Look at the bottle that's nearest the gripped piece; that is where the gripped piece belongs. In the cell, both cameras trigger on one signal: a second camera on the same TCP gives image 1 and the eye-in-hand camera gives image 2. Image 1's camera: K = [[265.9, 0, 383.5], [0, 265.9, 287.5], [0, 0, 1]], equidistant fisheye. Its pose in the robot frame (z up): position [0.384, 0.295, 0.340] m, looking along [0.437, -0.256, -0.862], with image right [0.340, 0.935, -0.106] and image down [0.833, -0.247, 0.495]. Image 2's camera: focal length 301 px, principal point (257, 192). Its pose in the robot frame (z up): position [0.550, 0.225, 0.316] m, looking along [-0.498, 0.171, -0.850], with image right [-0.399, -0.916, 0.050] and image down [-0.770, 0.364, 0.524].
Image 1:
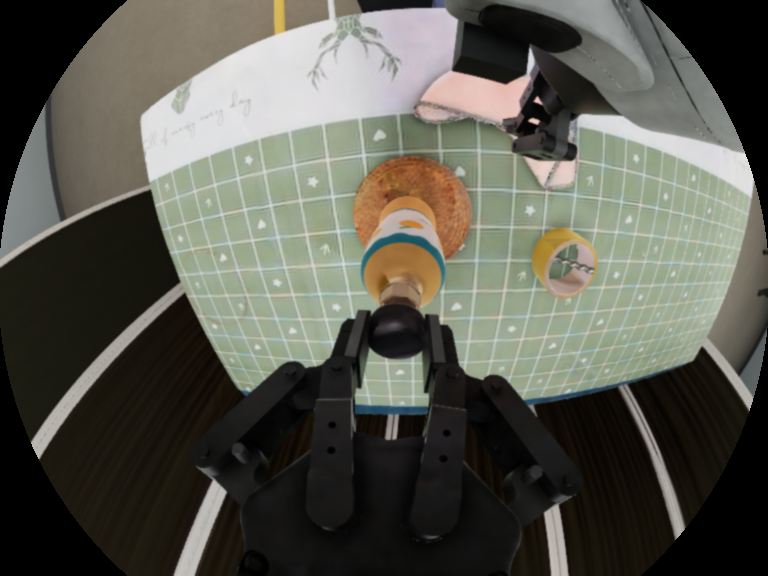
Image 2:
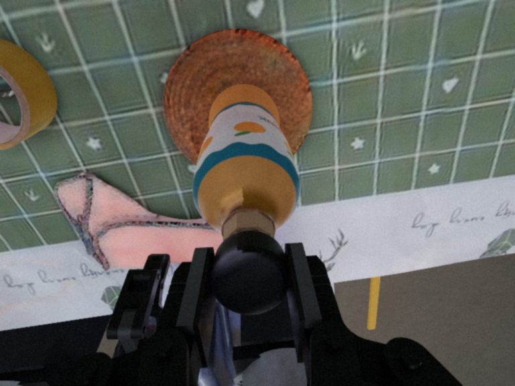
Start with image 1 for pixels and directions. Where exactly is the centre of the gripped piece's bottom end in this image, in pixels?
(397, 319)
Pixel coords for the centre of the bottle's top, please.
(399, 311)
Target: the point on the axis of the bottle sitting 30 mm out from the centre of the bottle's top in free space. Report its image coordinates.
(395, 346)
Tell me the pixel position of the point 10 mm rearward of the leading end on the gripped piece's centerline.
(396, 334)
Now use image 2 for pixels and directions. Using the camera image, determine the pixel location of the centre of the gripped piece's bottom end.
(250, 259)
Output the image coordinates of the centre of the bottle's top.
(248, 247)
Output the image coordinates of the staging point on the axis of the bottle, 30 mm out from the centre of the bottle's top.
(251, 303)
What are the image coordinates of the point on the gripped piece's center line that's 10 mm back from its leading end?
(250, 273)
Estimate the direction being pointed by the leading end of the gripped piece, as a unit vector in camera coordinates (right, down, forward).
[-0.03, -0.32, 0.95]
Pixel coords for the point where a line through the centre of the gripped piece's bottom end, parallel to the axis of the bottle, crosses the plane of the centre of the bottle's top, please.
(249, 247)
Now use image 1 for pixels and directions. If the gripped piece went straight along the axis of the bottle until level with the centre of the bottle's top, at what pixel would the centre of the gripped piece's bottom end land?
(398, 311)
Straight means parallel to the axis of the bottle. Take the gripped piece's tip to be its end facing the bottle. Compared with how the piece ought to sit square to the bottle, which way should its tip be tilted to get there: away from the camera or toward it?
Away from the camera
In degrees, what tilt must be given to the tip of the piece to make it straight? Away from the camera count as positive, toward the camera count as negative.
+13°
